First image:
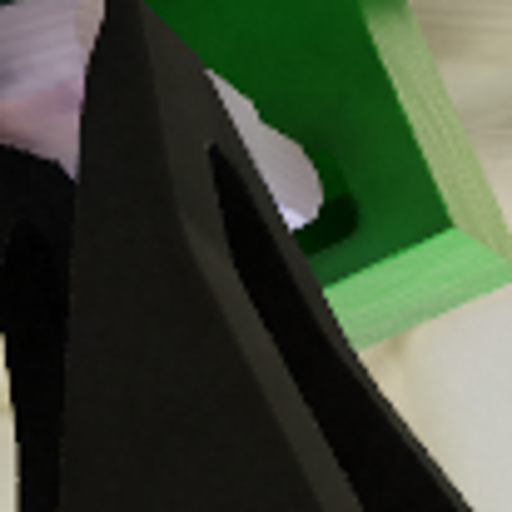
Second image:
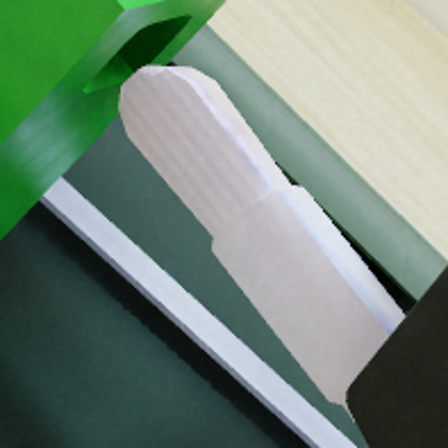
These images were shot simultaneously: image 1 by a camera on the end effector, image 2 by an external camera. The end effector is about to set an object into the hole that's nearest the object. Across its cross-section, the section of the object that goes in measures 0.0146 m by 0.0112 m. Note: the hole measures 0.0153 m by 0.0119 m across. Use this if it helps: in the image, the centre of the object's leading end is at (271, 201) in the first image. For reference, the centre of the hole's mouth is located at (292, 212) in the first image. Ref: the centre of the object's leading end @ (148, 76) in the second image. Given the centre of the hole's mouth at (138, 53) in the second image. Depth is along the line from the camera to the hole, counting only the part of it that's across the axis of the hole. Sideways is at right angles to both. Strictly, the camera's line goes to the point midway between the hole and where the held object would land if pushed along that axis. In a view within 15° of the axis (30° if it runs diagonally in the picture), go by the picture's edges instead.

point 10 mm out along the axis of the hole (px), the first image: (264, 198)
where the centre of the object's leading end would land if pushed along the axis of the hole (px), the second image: (134, 61)
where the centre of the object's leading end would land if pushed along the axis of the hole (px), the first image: (278, 204)
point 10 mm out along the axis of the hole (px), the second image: (193, 117)
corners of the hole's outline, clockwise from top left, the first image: (222, 195), (330, 142), (366, 229), (255, 282)

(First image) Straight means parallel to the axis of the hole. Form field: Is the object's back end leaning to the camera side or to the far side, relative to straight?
The back end leans 2° to the far side.

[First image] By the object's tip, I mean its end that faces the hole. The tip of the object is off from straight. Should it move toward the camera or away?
away

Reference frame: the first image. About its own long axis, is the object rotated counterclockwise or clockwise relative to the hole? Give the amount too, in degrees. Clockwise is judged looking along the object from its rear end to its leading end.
clockwise, 13 deg

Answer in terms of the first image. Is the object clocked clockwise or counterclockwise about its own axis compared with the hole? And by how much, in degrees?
clockwise, 13 deg
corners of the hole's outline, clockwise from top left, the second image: (140, 26), (198, 11), (136, 78), (75, 96)
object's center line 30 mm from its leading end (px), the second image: (305, 278)

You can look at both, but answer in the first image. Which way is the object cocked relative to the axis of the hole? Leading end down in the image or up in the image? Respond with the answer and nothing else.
down

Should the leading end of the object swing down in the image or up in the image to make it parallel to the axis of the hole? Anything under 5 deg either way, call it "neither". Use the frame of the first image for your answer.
neither
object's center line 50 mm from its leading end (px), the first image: (77, 88)

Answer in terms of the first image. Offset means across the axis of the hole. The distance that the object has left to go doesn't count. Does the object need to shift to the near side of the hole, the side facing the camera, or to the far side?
near

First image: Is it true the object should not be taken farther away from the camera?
Yes

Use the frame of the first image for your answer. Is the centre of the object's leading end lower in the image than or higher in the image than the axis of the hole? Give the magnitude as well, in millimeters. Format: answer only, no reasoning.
0 mm

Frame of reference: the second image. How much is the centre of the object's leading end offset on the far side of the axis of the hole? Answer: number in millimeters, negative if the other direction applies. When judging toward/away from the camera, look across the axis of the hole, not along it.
2
